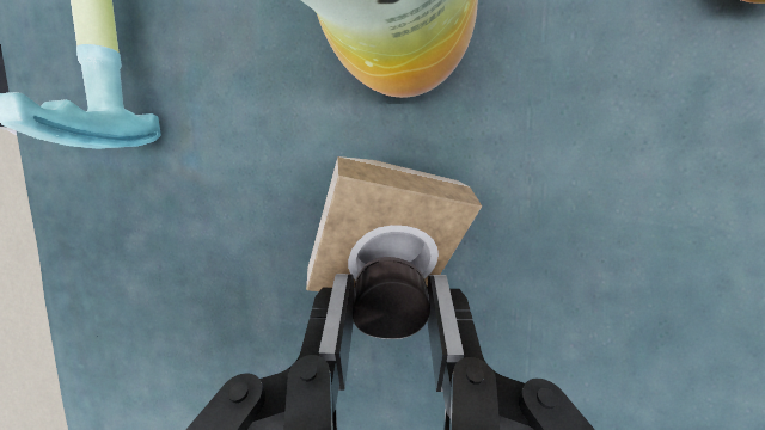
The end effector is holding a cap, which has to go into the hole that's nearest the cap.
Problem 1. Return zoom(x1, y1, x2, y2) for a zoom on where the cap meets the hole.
zoom(280, 180, 450, 350)
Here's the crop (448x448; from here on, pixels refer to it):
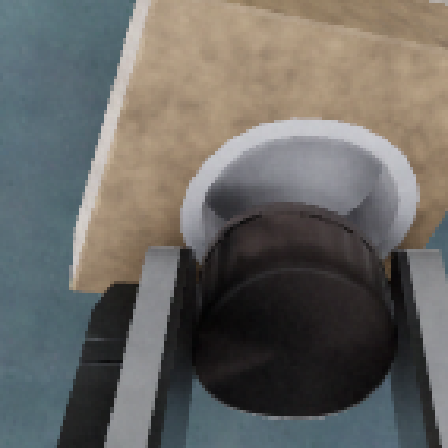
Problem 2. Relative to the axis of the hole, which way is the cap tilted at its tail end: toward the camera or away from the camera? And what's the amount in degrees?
toward, 15°
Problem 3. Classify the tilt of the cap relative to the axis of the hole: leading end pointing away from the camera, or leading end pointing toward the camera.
away
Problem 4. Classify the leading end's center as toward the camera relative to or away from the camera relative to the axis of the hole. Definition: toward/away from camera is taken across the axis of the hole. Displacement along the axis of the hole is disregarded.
away
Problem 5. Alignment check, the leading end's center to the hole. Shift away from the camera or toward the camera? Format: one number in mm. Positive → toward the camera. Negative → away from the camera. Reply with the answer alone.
10
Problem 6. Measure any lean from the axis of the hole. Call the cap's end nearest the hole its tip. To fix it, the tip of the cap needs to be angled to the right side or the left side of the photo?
It needs to be angled to the left side.
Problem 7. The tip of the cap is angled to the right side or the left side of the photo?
It is angled to the right side.
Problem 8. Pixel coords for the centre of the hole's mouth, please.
(298, 213)
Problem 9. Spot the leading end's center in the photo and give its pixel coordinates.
(289, 282)
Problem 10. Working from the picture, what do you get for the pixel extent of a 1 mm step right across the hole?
6.2
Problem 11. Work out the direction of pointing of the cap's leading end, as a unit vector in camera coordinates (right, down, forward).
[0.00, -0.39, 0.92]
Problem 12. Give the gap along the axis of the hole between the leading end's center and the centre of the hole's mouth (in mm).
5 mm
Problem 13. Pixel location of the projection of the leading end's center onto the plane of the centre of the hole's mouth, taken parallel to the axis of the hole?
(285, 259)
